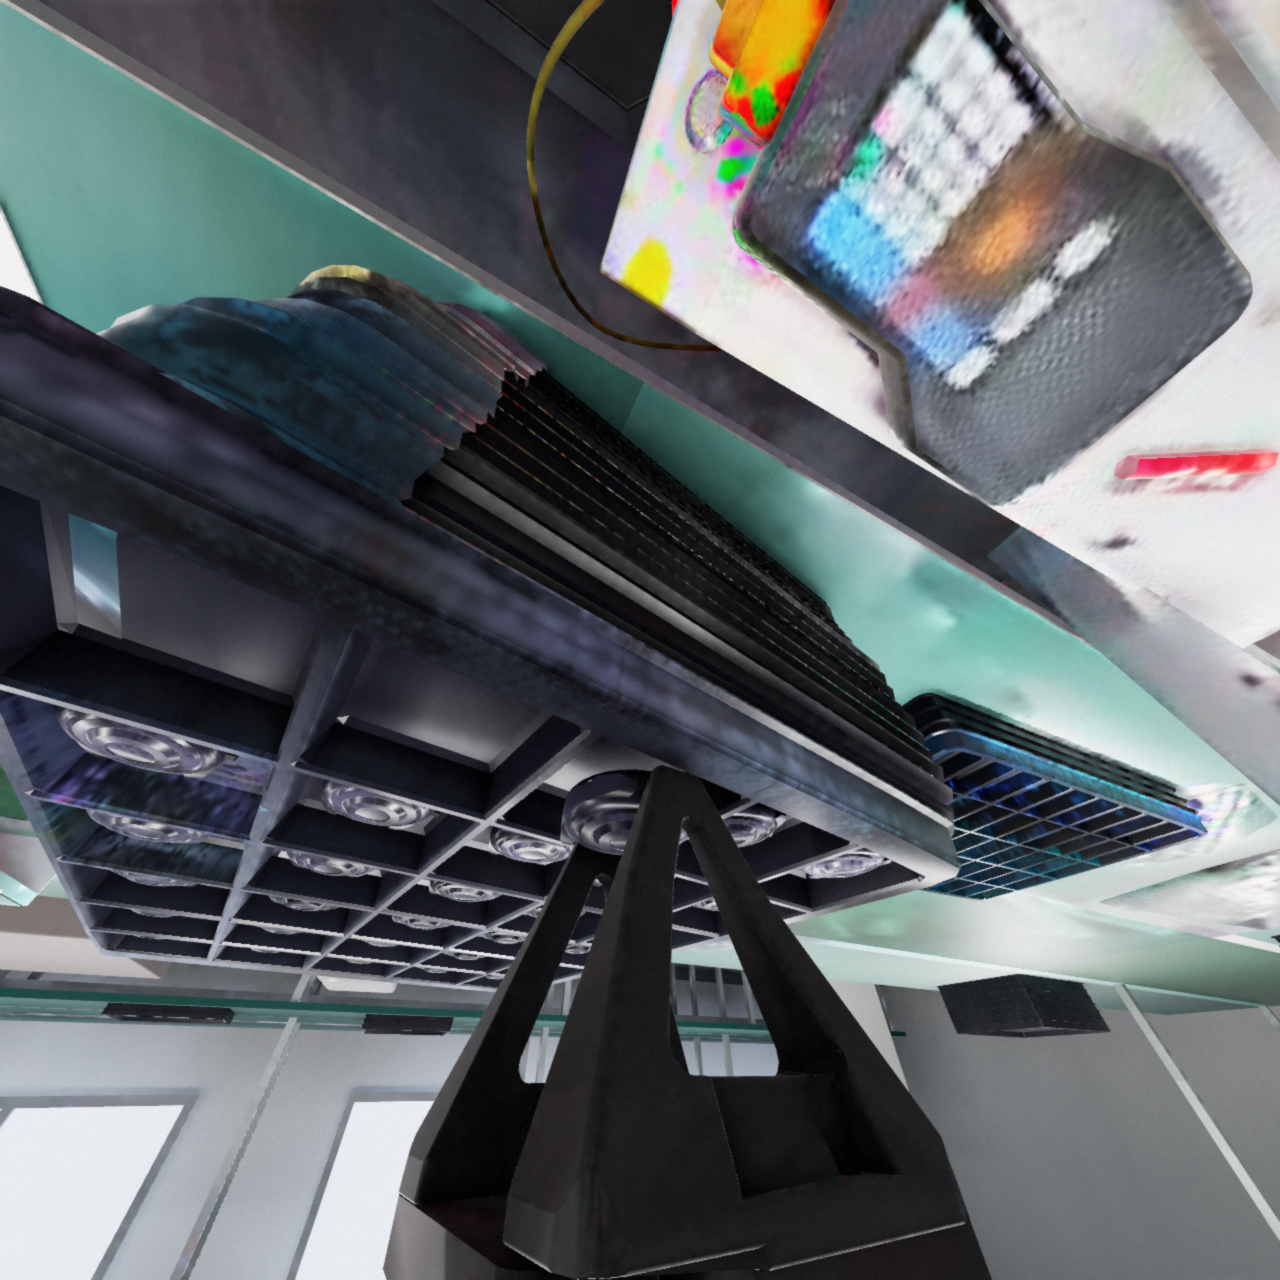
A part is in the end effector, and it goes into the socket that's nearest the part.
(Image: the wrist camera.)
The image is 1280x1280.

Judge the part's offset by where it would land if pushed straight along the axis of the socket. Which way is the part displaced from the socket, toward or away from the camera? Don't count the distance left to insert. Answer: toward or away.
toward
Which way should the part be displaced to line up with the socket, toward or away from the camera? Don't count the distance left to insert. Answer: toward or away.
away
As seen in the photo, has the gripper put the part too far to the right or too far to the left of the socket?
It has put it too far to the right.
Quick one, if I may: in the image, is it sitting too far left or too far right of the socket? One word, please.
right
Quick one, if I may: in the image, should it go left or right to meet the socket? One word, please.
left
